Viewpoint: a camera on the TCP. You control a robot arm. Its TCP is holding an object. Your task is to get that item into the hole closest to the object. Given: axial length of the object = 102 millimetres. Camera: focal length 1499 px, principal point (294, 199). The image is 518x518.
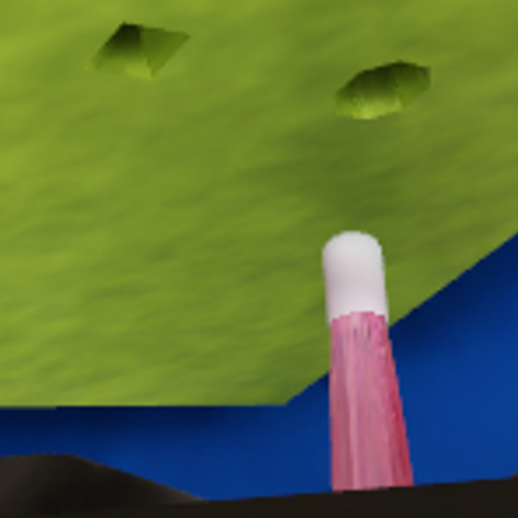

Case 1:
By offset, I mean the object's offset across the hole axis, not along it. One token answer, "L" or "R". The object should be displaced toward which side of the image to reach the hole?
R

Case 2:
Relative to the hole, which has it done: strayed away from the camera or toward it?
toward

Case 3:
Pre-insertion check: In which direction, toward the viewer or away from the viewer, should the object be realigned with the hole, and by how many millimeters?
Away from the viewer, 4.6 mm

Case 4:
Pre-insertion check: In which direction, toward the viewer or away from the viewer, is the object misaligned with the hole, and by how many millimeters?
Toward the viewer, 4.6 mm

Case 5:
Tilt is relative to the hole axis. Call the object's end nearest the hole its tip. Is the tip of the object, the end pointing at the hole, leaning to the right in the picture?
Yes

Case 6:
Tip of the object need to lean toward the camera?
Yes
